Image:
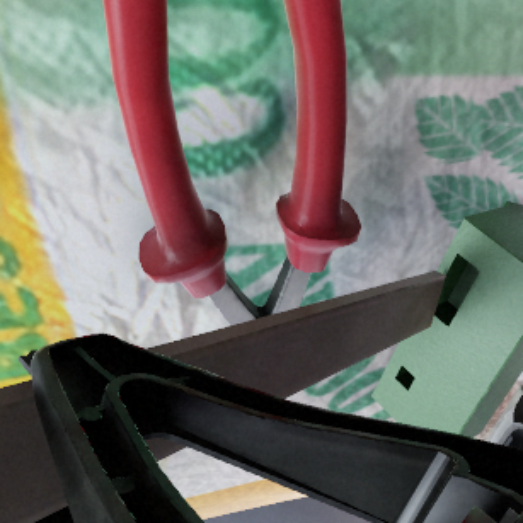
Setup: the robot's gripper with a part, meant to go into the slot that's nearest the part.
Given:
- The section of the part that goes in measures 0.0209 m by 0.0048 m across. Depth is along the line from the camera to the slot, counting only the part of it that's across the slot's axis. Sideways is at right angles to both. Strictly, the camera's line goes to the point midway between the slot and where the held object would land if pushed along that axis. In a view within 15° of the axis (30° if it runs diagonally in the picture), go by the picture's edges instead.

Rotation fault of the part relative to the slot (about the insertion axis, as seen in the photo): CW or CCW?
CCW
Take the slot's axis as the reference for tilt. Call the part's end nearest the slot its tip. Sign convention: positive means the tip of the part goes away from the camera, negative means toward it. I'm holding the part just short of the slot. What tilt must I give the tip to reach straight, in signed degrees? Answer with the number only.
-11
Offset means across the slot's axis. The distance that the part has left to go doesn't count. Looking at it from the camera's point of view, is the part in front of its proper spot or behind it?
behind
